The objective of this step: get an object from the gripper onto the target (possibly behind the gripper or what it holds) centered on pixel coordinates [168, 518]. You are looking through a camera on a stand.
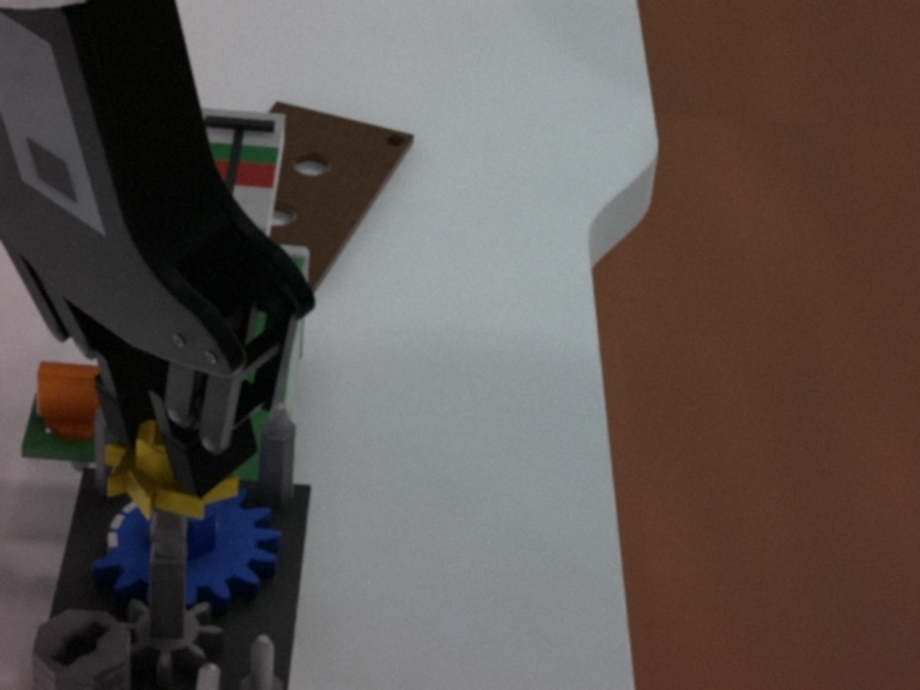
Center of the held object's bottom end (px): (170, 480)
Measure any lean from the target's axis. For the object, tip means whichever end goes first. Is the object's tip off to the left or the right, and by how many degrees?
The left, 2°
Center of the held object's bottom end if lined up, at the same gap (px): (168, 480)
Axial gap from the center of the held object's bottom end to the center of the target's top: 11.4 mm
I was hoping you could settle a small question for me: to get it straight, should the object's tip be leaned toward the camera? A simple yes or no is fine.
No
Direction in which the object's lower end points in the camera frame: [-0.12, 0.82, 0.56]
